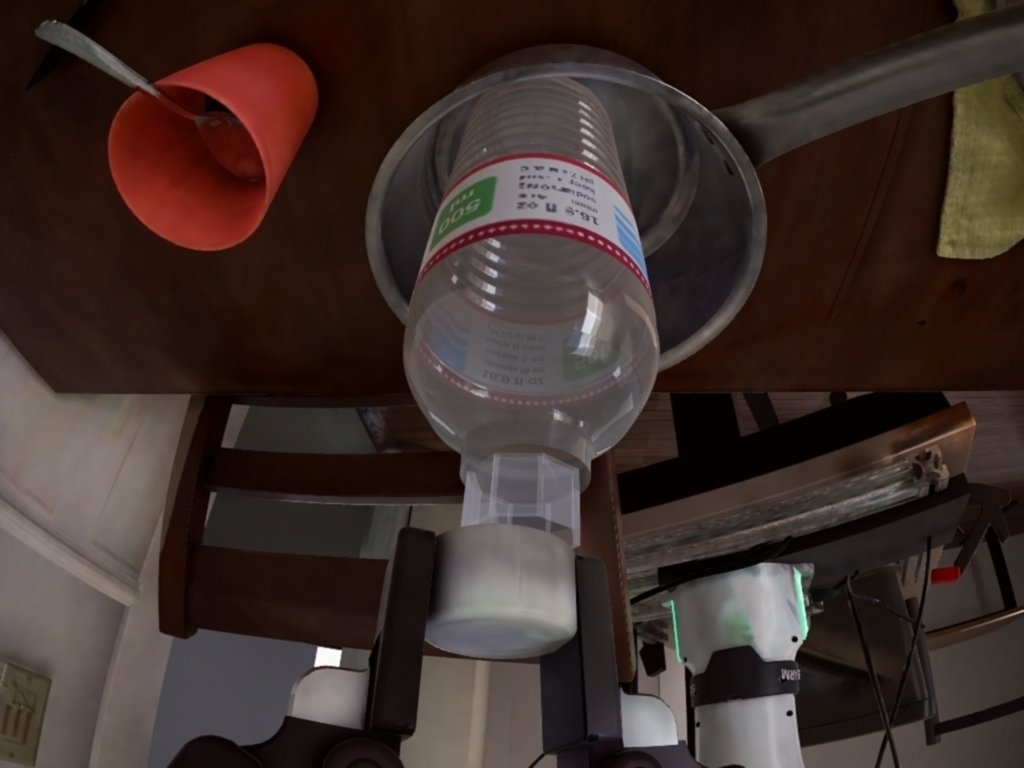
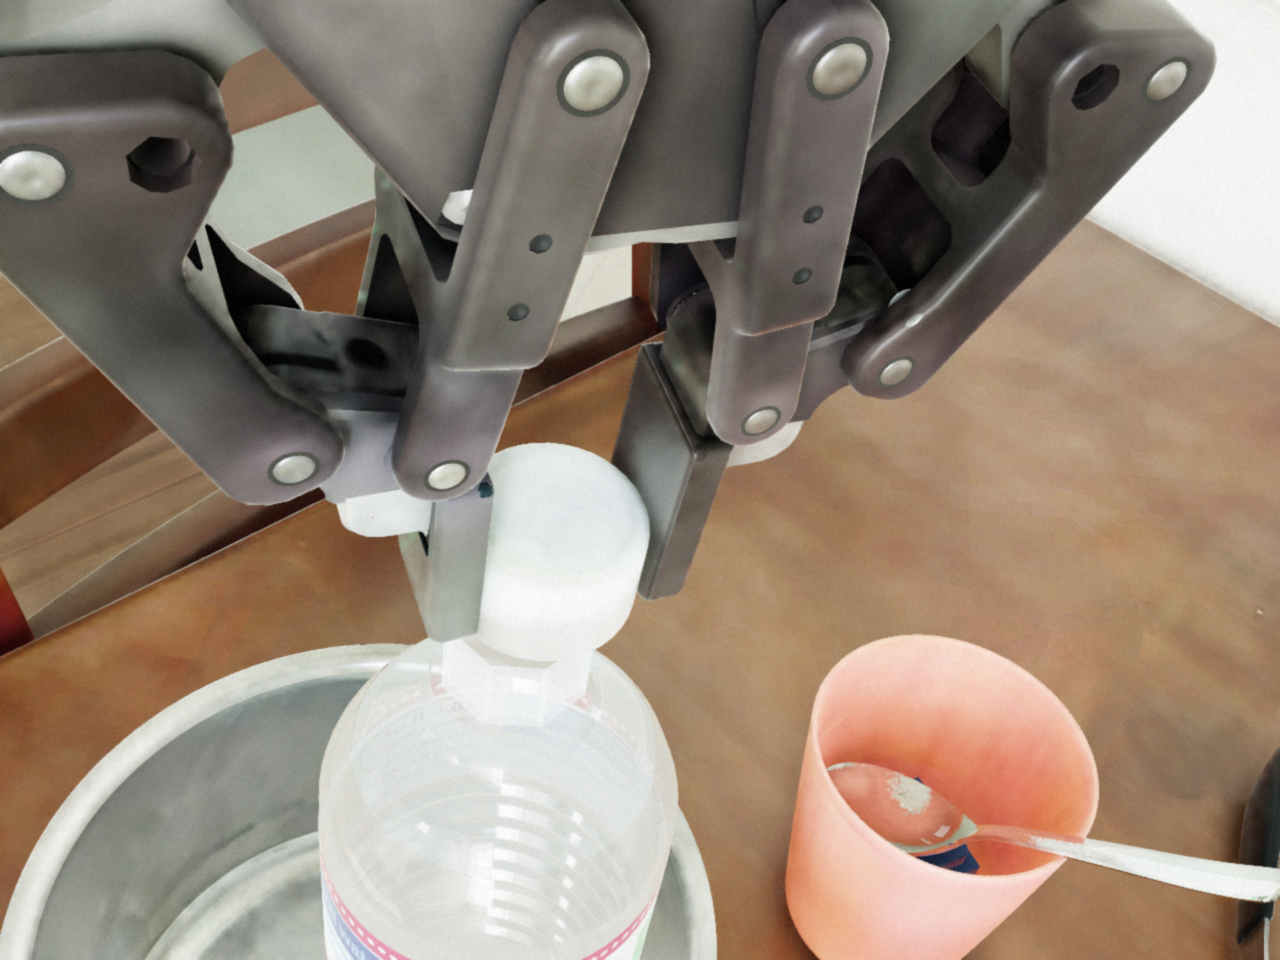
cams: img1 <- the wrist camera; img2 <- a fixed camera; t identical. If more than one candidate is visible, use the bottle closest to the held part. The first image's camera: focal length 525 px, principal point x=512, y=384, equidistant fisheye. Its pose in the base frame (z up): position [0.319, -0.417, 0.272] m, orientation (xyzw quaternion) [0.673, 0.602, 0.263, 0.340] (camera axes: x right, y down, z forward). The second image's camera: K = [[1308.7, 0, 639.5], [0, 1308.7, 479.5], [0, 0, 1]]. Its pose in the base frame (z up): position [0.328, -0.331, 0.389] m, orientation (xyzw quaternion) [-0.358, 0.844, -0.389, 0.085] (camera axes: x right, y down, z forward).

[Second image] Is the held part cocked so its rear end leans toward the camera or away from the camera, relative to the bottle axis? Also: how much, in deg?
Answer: 6.3 degrees toward

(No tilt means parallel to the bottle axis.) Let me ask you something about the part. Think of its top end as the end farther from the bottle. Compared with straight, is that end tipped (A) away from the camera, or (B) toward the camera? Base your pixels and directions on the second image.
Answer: B

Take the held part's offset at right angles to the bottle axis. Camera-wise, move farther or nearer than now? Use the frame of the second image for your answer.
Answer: Nearer

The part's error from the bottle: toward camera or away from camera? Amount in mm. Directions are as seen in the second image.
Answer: Away from camera, 3.9 mm.

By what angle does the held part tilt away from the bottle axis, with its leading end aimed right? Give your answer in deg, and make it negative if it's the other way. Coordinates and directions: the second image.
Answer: -2.5
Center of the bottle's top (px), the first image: x=522, y=537
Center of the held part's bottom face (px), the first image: x=499, y=560
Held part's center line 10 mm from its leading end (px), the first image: x=497, y=606
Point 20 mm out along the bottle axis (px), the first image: x=516, y=635
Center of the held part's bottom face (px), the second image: x=540, y=579
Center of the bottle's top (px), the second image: x=520, y=616
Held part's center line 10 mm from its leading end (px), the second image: x=547, y=541
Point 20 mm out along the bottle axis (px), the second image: x=530, y=527
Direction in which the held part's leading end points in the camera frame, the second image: [-0.17, 0.63, 0.75]
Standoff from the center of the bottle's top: 4.6 mm
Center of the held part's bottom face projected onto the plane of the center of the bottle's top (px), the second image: x=537, y=599
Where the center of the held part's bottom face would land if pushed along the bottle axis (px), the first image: x=500, y=539
